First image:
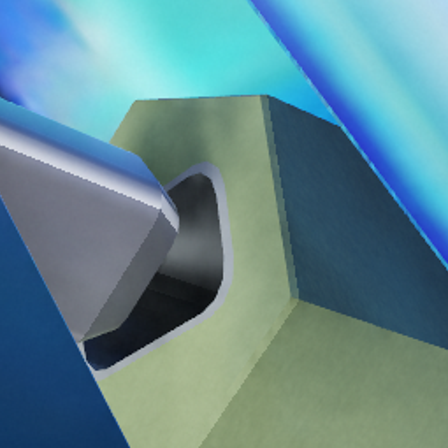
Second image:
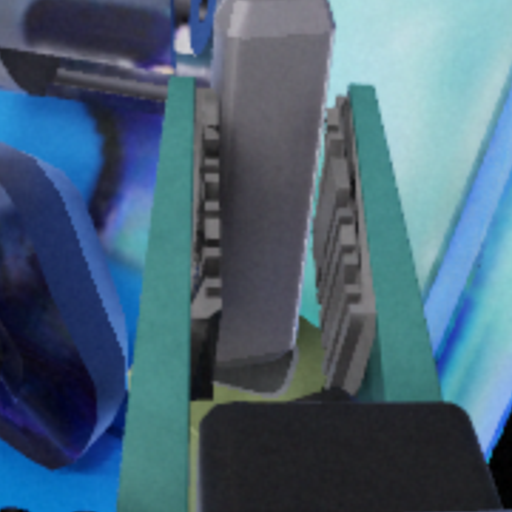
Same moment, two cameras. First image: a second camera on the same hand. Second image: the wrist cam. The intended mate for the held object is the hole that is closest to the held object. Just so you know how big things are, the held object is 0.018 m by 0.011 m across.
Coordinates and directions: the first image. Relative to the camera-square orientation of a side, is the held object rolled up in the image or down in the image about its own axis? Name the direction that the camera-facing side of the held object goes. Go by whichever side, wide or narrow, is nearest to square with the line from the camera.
down
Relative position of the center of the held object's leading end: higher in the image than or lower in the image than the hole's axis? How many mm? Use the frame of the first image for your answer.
0.7 mm higher
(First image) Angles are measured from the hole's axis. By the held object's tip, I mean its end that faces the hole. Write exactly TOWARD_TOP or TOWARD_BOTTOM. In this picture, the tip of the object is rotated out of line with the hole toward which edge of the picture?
TOWARD_BOTTOM
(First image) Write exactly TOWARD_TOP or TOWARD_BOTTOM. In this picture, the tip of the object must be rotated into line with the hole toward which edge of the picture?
TOWARD_TOP
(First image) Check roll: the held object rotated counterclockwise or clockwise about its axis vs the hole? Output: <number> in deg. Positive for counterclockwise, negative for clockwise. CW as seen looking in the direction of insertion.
32
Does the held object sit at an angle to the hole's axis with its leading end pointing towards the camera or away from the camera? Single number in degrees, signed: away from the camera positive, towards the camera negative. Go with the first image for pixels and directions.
-2
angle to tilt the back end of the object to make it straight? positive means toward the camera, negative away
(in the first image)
+2°
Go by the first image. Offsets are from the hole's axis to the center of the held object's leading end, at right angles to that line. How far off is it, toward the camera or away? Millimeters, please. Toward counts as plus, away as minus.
+1.7 mm
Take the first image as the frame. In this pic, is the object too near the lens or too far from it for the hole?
Too near
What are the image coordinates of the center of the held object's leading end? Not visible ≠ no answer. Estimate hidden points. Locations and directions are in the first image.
(134, 260)
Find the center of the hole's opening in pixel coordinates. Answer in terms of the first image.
(147, 273)
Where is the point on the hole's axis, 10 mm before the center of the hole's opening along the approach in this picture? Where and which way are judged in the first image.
(63, 245)
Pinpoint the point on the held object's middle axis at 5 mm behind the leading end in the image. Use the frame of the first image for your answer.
(91, 245)
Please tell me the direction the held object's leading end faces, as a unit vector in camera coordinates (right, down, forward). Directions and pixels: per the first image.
[0.82, 0.36, 0.45]
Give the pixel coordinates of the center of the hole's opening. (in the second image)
(235, 356)
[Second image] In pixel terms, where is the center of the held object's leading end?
(244, 350)
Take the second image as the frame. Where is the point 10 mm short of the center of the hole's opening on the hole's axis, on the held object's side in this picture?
(238, 322)
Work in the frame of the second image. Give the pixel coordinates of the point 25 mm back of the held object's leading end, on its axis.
(253, 251)
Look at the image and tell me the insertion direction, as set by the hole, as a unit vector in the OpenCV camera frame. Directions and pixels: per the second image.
[-0.08, 0.81, 0.58]
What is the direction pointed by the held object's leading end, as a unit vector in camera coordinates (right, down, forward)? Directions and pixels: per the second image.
[-0.08, 0.84, 0.54]
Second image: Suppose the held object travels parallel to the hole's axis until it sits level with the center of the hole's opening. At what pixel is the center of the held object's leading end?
(243, 360)
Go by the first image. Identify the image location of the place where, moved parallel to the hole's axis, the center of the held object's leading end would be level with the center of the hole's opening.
(158, 269)
